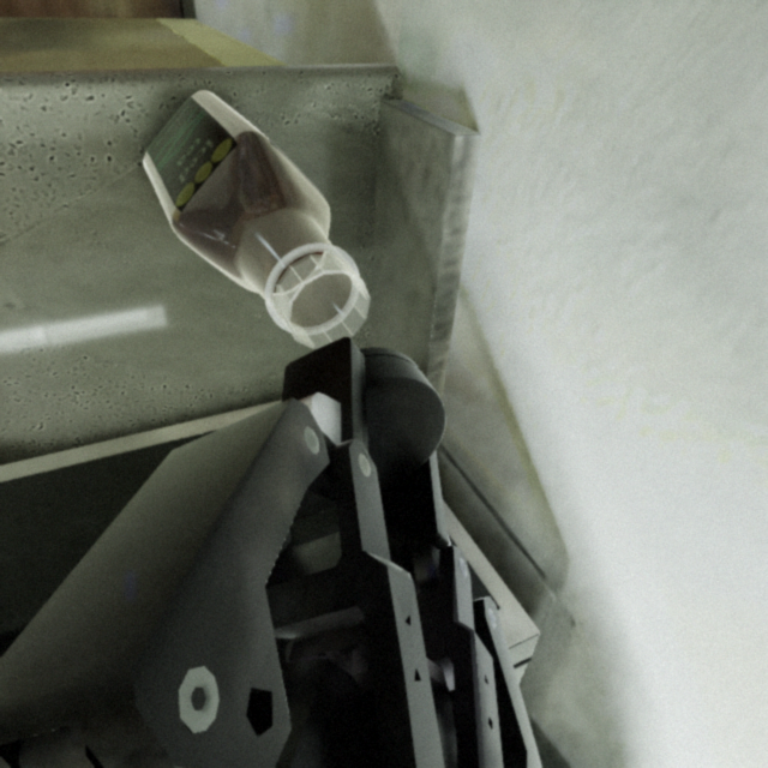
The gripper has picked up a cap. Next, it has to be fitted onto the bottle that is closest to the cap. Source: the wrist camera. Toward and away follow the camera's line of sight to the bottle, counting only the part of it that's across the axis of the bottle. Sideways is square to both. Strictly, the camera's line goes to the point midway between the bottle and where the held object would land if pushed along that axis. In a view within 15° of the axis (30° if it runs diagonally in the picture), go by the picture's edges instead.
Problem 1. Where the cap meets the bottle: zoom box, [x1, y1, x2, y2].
[150, 220, 430, 500]
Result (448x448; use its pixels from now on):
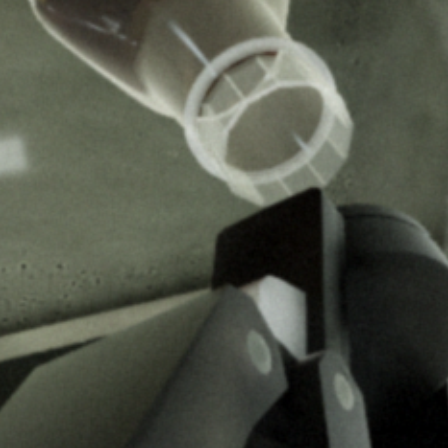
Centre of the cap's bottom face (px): (340, 292)
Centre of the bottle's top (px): (287, 145)
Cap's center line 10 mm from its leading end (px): (357, 323)
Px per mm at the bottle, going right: 4.3
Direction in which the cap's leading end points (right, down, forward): [-0.34, -0.53, 0.78]
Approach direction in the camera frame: [-0.44, -0.56, 0.71]
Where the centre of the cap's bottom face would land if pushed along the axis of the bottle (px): (242, 154)
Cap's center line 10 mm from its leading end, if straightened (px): (363, 324)
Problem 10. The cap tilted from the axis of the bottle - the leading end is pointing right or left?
Right
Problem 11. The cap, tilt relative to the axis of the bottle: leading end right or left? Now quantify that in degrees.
4° right
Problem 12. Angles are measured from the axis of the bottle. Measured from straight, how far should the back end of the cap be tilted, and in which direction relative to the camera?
6°, away from the camera
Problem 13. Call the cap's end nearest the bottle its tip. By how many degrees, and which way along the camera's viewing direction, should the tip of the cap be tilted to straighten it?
6° toward the camera
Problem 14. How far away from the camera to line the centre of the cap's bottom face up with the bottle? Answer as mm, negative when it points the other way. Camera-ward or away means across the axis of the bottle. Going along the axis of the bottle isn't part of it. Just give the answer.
6
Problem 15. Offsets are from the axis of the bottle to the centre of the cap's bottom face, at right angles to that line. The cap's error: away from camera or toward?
Toward the camera.
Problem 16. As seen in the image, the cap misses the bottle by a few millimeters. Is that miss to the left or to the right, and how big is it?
To the left, 10 mm
